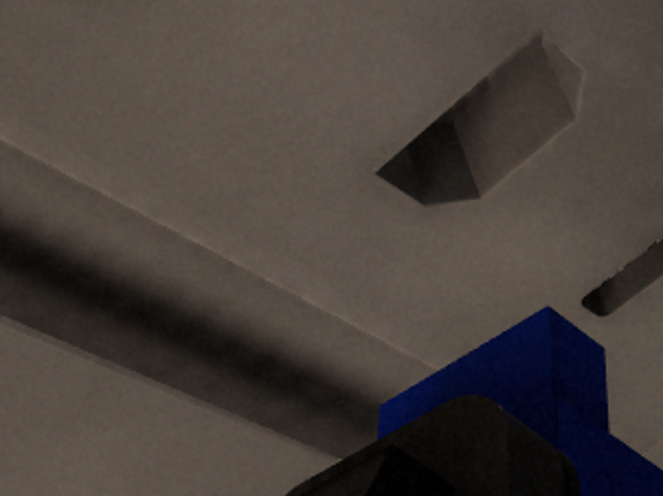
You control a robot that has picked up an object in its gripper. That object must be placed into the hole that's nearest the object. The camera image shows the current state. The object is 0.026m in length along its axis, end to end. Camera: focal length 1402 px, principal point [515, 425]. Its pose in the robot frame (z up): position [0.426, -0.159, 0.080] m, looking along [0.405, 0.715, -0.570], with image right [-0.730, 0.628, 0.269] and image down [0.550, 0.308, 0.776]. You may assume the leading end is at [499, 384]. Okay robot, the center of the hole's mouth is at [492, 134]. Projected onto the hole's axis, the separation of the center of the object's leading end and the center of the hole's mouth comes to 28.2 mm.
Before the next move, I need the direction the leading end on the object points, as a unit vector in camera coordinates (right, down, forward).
[0.00, -0.80, 0.60]

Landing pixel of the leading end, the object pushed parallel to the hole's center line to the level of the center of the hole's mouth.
[411, 130]

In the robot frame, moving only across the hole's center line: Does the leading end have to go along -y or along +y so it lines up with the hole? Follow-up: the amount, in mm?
6.2 mm +y

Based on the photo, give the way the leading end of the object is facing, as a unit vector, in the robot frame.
[-0.19, 0.18, -0.96]

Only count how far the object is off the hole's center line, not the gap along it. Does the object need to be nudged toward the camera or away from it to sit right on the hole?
Away from it

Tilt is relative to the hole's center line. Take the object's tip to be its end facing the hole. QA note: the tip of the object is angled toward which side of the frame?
Right

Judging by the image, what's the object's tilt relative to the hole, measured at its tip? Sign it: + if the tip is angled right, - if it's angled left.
15°

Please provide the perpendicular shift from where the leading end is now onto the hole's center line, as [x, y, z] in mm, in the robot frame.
[-3.9, 6.2, 0.0]

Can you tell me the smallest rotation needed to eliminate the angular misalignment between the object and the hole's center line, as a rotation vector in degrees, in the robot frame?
[-11, -11, 0]

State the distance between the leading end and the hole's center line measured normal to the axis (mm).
7.3
